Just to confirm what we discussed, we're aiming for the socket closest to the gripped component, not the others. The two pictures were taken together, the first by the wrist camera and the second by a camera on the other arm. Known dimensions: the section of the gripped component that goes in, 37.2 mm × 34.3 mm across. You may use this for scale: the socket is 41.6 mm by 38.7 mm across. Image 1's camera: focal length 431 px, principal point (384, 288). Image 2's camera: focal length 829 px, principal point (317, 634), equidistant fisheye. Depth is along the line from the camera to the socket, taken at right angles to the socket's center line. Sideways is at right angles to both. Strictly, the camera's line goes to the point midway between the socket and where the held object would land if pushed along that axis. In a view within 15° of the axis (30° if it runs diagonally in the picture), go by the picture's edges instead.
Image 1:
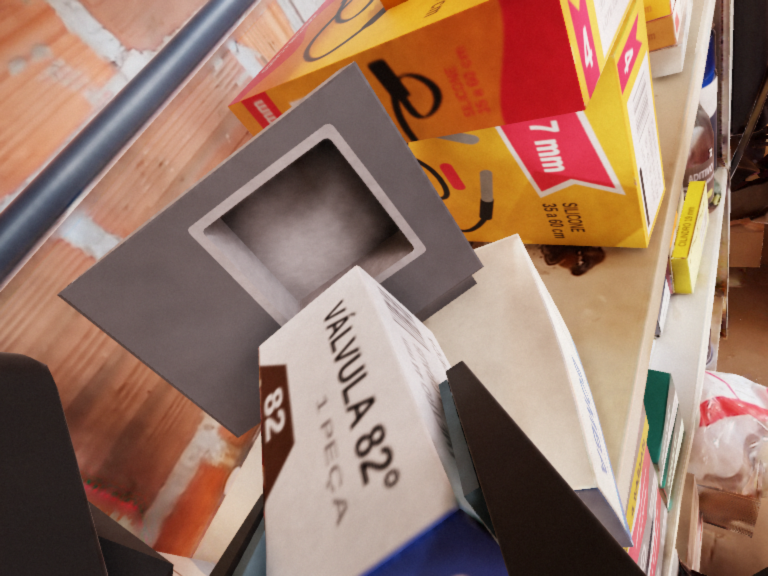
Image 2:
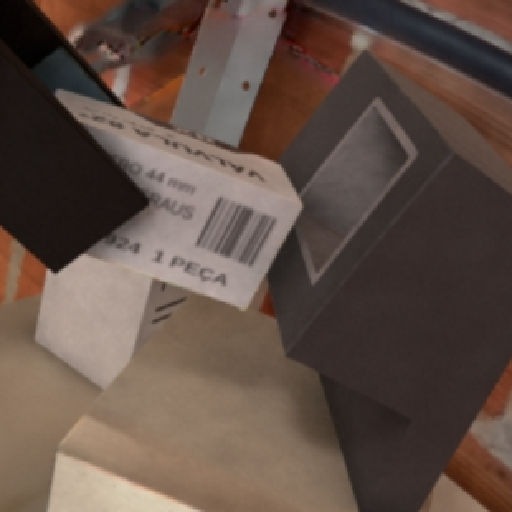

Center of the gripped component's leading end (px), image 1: (349, 339)
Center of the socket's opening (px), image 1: (314, 240)
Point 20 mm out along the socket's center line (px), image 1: (316, 267)
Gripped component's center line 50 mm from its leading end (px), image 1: (393, 492)
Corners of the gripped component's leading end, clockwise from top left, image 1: (257, 346), (360, 258), (432, 332), (340, 406)
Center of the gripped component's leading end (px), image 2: (264, 235)
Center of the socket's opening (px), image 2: (346, 184)
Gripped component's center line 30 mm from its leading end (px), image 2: (166, 197)
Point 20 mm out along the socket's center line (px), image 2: (284, 148)
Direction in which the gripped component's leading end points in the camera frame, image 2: [0.85, 0.18, 0.50]
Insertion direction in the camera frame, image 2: [0.80, 0.23, 0.55]
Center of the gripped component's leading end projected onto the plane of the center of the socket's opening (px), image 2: (283, 244)
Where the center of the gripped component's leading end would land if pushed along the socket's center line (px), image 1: (347, 328)
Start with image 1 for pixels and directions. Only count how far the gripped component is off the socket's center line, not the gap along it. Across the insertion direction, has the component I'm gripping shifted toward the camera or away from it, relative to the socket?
It has shifted away from the camera.
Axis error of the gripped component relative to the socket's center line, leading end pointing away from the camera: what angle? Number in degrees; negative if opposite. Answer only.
-4.8
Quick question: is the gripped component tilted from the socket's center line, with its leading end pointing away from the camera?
No
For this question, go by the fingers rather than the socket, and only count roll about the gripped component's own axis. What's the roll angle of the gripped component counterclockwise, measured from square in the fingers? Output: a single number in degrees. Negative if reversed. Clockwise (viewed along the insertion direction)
5.4
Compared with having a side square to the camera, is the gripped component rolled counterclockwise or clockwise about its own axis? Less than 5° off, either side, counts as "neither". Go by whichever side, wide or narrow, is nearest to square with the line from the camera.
Counterclockwise
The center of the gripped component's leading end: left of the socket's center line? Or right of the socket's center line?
Right
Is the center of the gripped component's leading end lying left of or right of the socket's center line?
Right
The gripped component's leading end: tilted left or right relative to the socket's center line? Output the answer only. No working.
Left
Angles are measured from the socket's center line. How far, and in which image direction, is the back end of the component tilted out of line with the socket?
2.8° to the right
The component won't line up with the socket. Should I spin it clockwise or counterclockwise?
Spin it 4.9° clockwise.
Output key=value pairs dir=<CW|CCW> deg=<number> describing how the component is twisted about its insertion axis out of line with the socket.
dir=CCW deg=4.9
